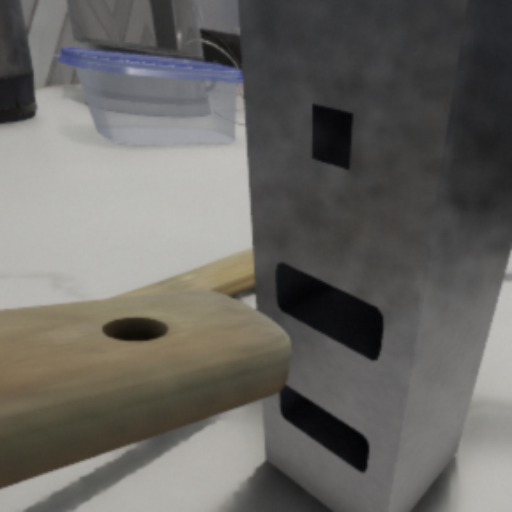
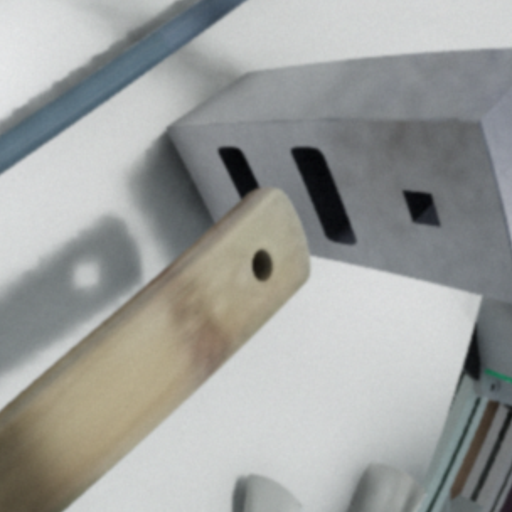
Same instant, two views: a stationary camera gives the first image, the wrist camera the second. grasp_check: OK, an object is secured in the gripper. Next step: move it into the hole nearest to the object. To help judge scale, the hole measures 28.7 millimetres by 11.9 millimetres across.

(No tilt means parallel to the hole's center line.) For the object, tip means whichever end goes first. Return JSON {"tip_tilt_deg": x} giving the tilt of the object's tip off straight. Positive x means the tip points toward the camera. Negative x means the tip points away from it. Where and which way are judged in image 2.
{"tip_tilt_deg": -12}

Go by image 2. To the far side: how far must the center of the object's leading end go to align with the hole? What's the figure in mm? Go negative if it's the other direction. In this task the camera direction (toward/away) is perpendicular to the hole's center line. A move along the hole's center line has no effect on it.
1.6

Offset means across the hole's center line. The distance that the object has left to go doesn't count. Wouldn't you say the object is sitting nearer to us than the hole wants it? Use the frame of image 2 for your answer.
Yes

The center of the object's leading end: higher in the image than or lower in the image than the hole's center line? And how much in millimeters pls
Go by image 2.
0.2 mm higher

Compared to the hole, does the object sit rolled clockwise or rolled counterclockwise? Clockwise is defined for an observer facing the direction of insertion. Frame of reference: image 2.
counterclockwise
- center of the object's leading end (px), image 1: [260, 331]
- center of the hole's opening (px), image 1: [325, 309]
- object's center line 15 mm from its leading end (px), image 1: [169, 350]
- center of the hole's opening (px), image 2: [324, 196]
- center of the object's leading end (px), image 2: [290, 224]
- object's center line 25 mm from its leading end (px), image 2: [234, 277]
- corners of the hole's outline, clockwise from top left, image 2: [288, 146], [320, 147], [358, 246], [327, 241]
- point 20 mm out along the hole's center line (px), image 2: [275, 237]
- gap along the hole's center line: 14.8 mm
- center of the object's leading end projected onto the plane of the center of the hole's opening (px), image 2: [326, 193]
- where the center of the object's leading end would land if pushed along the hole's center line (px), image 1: [322, 302]
